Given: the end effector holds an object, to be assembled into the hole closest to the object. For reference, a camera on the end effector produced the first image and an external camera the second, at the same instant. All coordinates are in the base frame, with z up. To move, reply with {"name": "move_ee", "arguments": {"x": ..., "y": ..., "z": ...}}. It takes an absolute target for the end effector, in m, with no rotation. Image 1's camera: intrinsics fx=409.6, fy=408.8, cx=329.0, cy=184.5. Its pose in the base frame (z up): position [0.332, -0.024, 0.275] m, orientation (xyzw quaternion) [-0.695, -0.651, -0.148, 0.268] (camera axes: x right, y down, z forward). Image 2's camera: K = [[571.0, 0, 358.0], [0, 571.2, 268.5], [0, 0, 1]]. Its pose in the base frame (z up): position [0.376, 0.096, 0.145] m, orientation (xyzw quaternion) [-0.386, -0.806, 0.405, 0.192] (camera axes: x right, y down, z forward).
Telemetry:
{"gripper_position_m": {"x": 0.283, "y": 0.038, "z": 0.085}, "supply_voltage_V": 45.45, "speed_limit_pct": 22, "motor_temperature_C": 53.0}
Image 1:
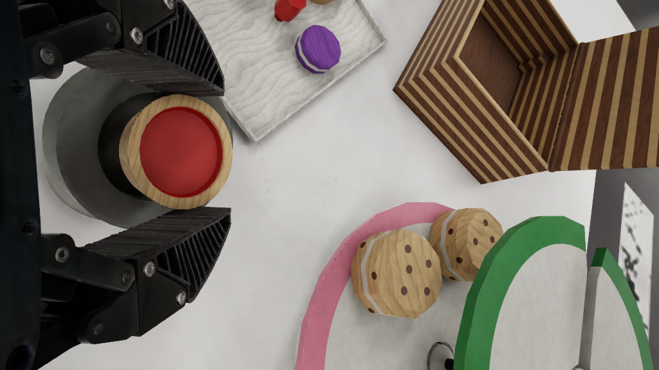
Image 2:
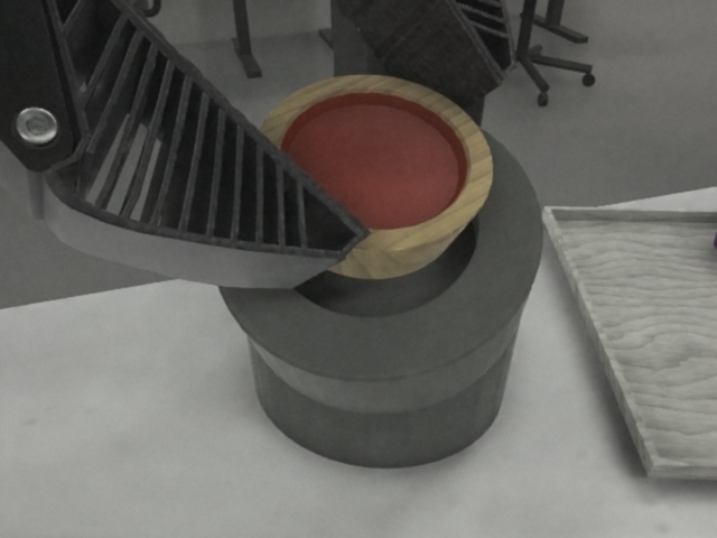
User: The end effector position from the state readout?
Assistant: {"x": 0.283, "y": 0.038, "z": 0.085}
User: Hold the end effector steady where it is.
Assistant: {"name": "move_ee", "arguments": {"x": 0.283, "y": 0.038, "z": 0.085}}
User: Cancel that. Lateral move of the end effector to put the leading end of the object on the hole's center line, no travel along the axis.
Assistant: {"name": "move_ee", "arguments": {"x": 0.282, "y": 0.038, "z": 0.085}}
